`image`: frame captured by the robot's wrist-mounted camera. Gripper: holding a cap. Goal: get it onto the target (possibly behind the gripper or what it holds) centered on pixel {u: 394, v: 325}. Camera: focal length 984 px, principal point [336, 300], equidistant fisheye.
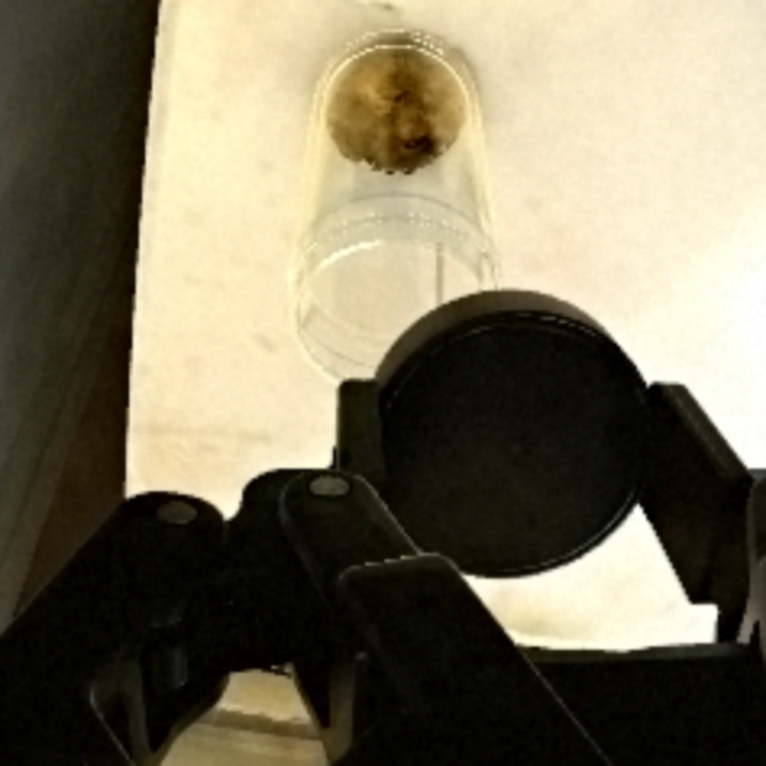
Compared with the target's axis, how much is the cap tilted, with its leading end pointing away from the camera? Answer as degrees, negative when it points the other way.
22
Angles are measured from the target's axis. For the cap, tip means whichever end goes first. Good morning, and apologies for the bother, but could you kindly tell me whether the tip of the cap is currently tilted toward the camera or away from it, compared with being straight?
Away
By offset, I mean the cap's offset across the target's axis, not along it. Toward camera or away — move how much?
3.4 mm away from the camera.
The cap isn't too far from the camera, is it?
No, it isn't.
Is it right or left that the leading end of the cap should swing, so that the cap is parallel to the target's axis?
Right
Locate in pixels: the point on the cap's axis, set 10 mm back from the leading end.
[511, 444]
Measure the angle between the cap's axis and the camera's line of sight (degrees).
25
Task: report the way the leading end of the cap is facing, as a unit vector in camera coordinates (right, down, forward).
[0.01, -0.27, 0.96]
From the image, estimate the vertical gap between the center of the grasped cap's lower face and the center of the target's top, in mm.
32.4
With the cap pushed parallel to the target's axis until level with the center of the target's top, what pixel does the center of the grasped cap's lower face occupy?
[493, 309]
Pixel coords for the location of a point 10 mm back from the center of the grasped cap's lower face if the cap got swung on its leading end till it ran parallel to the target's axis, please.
[505, 463]
